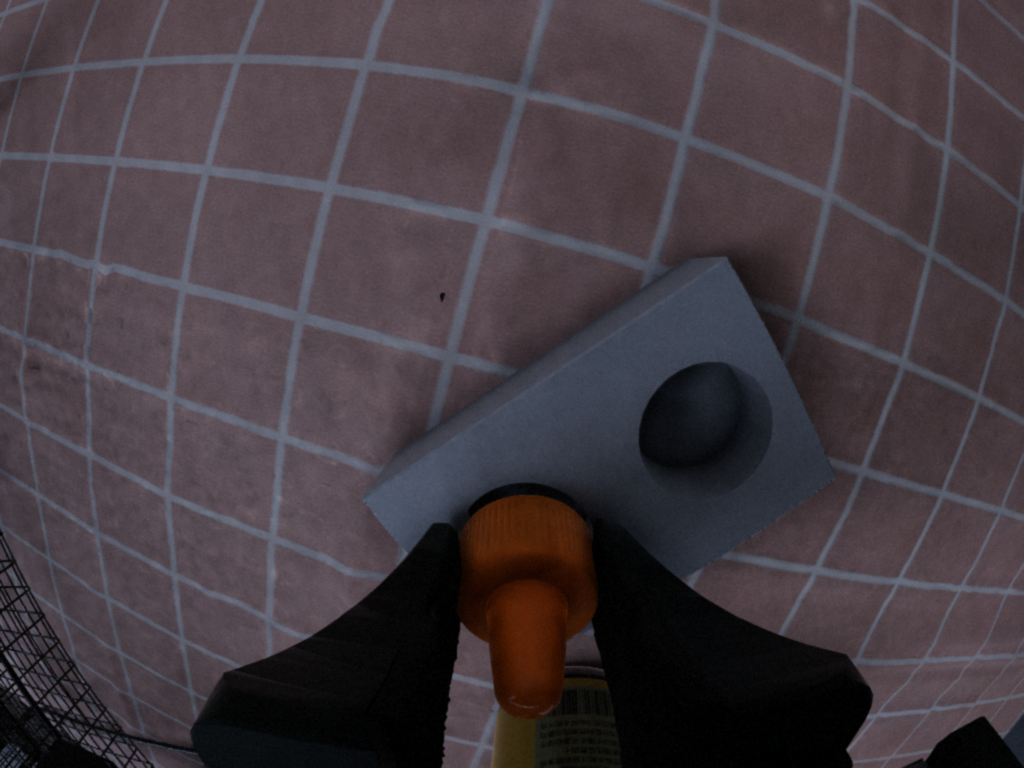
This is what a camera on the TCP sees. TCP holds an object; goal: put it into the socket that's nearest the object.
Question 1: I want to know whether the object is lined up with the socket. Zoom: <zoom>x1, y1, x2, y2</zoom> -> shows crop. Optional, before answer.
<zoom>270, 338, 700, 768</zoom>
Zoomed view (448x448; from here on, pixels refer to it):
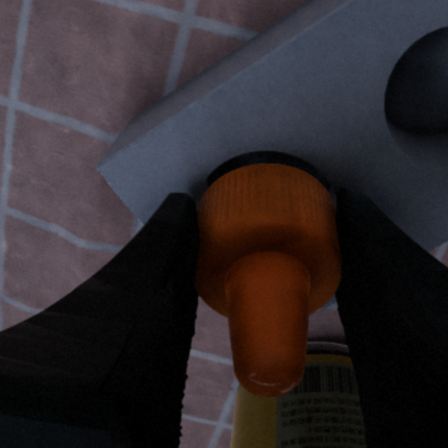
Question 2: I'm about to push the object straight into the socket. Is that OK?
Not yet. Swing the object's back end 3.7° left and 7.4° towards the camera, pivoting on its leading end. Then guide it straight in.
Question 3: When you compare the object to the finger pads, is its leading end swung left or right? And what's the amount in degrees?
0.1° right
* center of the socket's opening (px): (266, 215)
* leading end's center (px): (266, 219)
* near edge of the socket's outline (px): (270, 150)
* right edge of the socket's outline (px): (337, 218)
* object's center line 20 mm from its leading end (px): (268, 282)
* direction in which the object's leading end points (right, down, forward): [0.00, -0.34, 0.94]
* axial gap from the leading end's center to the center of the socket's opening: 2 mm
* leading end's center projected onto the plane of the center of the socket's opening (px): (266, 214)
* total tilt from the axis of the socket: 8.3°
